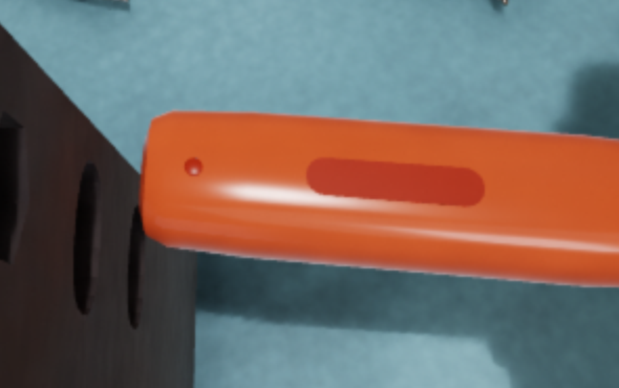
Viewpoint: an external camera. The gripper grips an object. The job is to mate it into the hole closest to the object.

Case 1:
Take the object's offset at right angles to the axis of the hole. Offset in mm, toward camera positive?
-1.7 mm
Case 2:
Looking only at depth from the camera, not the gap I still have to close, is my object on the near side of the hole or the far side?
It's on the far side.
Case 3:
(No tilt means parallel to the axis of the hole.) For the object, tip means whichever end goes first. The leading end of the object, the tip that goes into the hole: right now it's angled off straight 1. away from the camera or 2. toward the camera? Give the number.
2
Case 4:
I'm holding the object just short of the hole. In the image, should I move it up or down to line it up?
down
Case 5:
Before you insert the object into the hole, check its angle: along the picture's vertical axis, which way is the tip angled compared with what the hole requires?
Up
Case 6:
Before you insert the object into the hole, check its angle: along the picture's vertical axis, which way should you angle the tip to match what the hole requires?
Down
